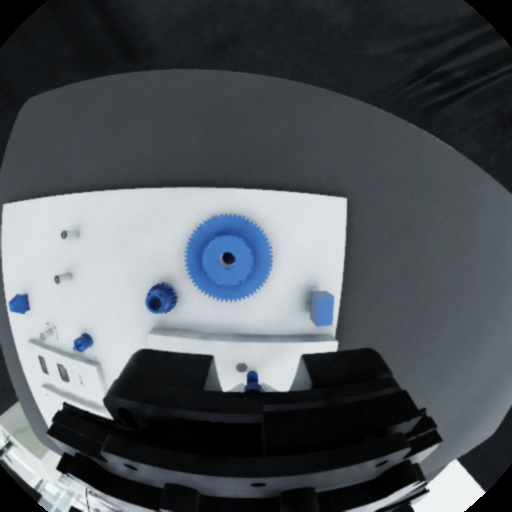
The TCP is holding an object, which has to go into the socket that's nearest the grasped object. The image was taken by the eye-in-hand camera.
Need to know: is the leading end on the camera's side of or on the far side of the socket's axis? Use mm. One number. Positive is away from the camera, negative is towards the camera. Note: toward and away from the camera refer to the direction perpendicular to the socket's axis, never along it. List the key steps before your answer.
Leading end at (252, 374), socket at (241, 367)
Gap along the axis ≈ 2.0 mm
Pushed straight in, it lands at (252, 373)
Its miss has a component of 5.8 px away from the camera
Scale that way ≈ 1.04 px/mm
Offset = 5.8 / 1.04 = 5.6 mm
Answer: 5.6
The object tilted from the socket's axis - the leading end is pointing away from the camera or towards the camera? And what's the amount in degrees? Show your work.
Leading end at (252, 374)
20 mm back along its center line: (252, 389)
If it were straight, that would be at (253, 390)
The difference has a component of 0.8 px towards the camera
At about 1.08 px/mm, that's 0.8 / 1.08 = 0.7 mm
Its rear end leans asin(0.7 / 20) = 2° that way, so its leading end points away from the camera
Answer: Away, 2°
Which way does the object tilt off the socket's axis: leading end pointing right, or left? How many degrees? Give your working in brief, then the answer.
Leading end at (252, 374)
20 mm back along its center line: (252, 389)
If it were straight, that would be at (253, 390)
The difference has a component of 0.5 px left
At about 1.45 px/mm, that's 0.5 / 1.45 = 0.3 mm
Its rear end leans asin(0.3 / 20) = 1° that way, so its leading end points right
Answer: Right, 1°
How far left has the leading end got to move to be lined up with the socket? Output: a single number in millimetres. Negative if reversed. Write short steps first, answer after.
Leading end at (252, 374), socket at (241, 367)
Gap along the axis ≈ 2.0 mm
Pushed straight in, it lands at (252, 373)
Its miss has a component of 10.5 px right
Scale that way ≈ 1.3 px/mm
Offset = 10.5 / 1.3 = 8.1 mm
Answer: 8.1
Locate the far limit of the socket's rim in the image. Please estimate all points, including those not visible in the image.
(241, 372)
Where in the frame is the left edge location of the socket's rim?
(235, 367)
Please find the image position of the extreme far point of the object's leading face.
(252, 379)
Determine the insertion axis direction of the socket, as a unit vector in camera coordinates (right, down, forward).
[-0.05, -0.07, 1.00]
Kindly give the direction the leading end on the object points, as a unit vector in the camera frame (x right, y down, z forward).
[-0.03, -0.04, 1.00]
